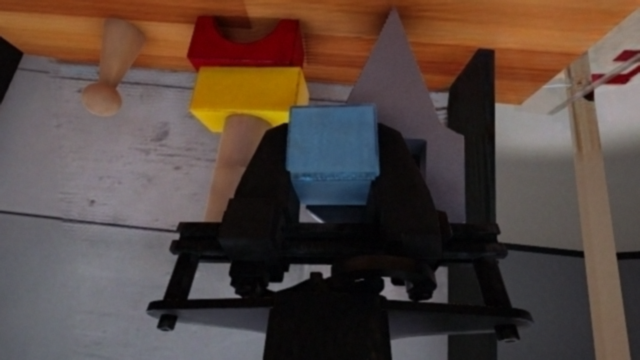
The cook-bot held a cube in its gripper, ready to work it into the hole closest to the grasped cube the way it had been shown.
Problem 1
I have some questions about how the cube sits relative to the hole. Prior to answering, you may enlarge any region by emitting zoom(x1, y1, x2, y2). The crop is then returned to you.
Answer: zoom(240, 50, 500, 310)
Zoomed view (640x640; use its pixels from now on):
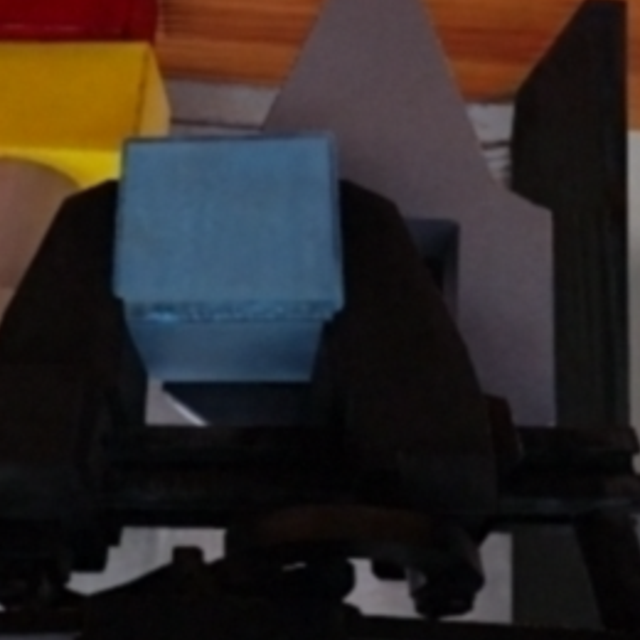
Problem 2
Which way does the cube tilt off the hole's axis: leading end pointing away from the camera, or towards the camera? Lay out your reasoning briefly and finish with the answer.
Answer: Leading end at (232, 303)
20 mm back along its center line: (228, 250)
If it were straight, that would be at (217, 260)
The difference has a component of 9.1 px away from the camera
At about 6.34 px/mm, that's 9.1 / 6.34 = 1.4 mm
Its tail end leans asin(1.4 / 20) = 4° that way, so its leading end points towards the camera
Answer: Towards
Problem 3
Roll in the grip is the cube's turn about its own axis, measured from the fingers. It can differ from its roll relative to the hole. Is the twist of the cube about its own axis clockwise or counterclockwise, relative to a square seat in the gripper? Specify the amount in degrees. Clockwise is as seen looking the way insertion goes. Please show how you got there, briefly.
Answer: Across its leading end, its midline runs from (145, 304) to (322, 302)
Square in the fingers, that would run from (145, 304) to (322, 302)
So it's rolled about 0°
Answer: 0°
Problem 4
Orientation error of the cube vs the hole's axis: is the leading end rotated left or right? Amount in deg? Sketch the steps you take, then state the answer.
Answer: Leading end at (232, 303)
20 mm back along its center line: (228, 250)
If it were straight, that would be at (217, 260)
The difference has a component of 11.6 px right
At about 6.82 px/mm, that's 11.6 / 6.82 = 1.7 mm
Its tail end leans asin(1.7 / 20) = 5° that way, so its leading end points left
Answer: 5° left
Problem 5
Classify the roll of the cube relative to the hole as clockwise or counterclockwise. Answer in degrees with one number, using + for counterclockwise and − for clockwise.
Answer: 6
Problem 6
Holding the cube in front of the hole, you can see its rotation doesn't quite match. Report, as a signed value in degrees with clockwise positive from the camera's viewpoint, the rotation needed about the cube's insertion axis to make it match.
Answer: +6 degrees
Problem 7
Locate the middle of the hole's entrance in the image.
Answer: (355, 301)
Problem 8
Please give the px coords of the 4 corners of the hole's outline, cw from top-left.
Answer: (266, 212), (459, 219), (456, 402), (249, 385)
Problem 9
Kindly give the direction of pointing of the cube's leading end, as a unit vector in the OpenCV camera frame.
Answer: [0.08, 0.37, 0.93]
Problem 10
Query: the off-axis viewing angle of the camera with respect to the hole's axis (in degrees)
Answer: 19
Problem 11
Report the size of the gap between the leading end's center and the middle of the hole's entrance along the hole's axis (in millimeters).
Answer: 6.0
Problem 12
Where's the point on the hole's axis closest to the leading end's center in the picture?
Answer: (357, 290)
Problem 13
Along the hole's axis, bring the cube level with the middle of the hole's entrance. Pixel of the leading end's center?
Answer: (236, 313)
